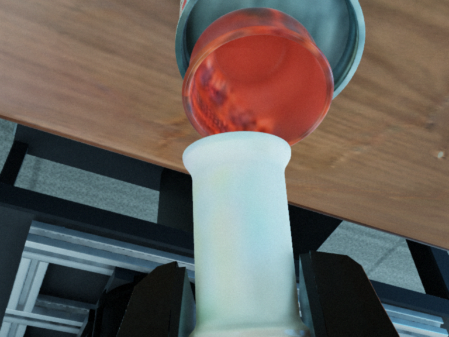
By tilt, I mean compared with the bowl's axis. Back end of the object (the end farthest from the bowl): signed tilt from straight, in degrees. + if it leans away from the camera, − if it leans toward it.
26°
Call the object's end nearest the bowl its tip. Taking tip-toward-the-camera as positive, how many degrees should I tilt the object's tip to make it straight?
-26 degrees
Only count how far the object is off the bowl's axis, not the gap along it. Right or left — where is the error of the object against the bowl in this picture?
Left
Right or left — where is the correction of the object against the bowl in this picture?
Right
